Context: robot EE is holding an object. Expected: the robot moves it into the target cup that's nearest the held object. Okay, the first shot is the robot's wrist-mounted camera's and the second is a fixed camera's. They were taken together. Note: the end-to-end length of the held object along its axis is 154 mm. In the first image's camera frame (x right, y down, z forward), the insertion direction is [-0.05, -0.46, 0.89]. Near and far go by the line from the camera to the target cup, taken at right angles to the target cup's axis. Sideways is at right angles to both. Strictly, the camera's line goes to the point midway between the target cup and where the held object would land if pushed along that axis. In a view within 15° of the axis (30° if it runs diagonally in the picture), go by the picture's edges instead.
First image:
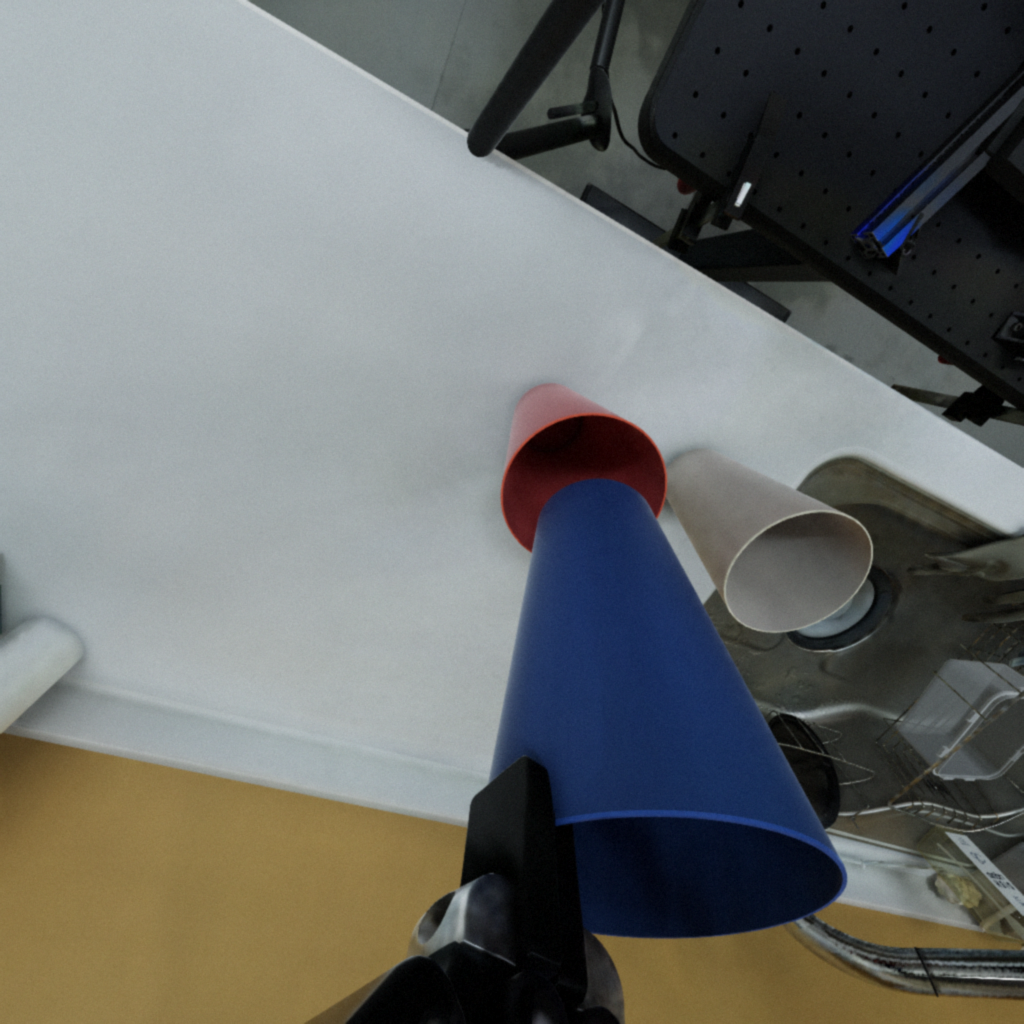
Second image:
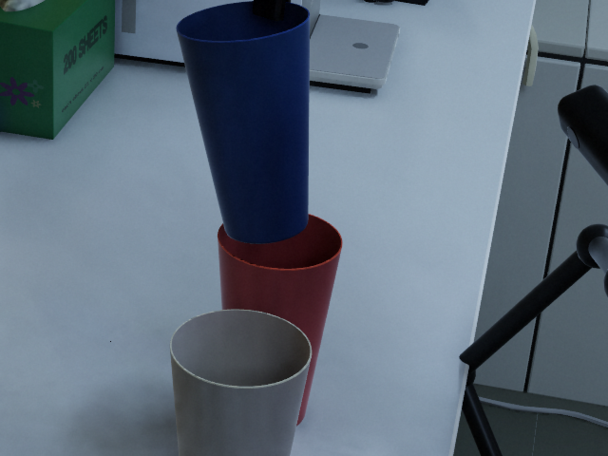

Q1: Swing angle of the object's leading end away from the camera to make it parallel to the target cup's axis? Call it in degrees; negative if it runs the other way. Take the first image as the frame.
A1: 5
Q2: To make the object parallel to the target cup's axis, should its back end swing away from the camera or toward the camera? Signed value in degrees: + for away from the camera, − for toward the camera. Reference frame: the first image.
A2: -5
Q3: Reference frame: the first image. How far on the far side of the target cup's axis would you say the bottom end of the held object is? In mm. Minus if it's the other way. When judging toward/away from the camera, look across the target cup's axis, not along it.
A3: 12
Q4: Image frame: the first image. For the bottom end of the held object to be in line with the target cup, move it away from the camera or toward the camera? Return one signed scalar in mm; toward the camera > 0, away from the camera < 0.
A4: 12
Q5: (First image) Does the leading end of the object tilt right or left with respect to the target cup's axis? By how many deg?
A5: Right, 9°
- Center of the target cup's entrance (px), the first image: (584, 495)
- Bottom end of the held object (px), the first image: (593, 524)
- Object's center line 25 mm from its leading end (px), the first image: (598, 555)
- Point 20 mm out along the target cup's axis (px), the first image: (591, 512)
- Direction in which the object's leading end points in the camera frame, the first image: [0.06, -0.58, 0.81]
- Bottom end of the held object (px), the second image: (266, 227)
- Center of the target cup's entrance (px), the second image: (280, 238)
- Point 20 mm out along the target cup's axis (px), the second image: (282, 214)
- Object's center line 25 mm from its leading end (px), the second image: (263, 195)
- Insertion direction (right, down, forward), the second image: [-0.08, 0.88, 0.48]
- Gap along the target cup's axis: 12 mm
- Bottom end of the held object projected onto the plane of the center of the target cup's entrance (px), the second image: (265, 241)
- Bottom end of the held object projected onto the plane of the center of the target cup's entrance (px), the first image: (589, 514)
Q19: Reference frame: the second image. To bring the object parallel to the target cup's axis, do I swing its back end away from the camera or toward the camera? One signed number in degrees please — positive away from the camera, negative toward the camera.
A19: -4
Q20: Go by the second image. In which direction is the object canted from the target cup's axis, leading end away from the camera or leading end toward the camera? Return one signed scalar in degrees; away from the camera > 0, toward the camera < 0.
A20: -4
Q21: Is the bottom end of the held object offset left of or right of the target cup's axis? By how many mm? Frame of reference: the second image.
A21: Left, 10 mm
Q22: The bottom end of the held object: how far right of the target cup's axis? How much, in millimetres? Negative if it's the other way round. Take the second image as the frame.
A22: -10
